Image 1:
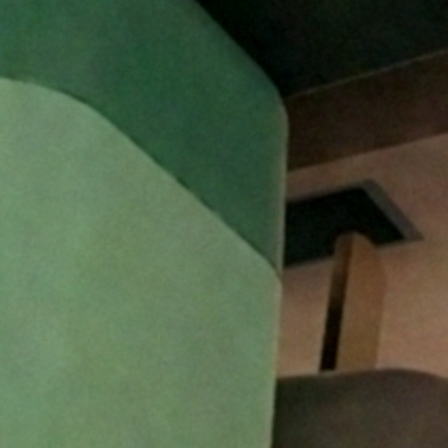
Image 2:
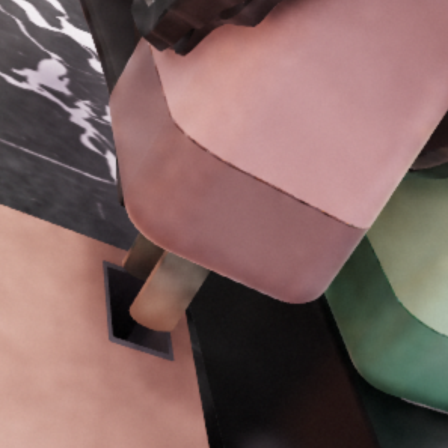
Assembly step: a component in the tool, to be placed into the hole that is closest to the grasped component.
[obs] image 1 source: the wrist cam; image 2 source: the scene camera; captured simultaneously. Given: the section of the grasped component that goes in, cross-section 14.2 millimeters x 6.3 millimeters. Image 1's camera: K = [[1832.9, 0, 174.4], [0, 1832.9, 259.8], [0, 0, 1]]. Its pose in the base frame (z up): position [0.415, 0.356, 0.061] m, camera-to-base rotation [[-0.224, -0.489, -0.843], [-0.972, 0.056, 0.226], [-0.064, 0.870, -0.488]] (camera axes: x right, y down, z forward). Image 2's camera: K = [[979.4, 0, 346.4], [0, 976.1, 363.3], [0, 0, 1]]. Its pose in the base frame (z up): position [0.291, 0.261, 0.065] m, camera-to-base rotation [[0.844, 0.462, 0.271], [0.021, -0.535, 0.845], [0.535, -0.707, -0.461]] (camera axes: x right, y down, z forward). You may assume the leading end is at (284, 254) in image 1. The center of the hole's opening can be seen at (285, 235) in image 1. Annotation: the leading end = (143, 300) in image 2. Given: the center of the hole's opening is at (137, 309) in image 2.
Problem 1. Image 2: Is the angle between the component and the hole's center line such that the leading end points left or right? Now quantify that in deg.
1° left

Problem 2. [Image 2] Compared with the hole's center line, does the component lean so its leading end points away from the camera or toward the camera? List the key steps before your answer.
If it were straight, the component would be seen about 59° from end-on
It's seen about 65° from end-on
Its back end leans 65 - 59 = 6° away from the camera, so its leading end points toward the camera
Answer: Toward

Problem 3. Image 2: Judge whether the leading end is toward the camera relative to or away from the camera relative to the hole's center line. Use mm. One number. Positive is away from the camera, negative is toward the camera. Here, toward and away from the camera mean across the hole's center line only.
0.0
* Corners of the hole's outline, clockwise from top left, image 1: (164, 232), (361, 186), (407, 239), (216, 280)
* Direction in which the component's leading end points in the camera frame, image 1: [0.16, -0.86, 0.48]
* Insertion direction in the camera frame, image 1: [0.06, -0.87, 0.49]
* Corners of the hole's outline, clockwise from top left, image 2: (107, 266), (159, 284), (169, 354), (112, 336)
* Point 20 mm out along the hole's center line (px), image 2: (205, 195)
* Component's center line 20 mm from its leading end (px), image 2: (216, 181)
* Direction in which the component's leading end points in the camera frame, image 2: [-0.55, 0.75, 0.37]
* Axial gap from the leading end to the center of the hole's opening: 1.6 mm
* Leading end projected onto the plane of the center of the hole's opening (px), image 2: (137, 309)
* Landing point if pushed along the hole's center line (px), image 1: (285, 235)
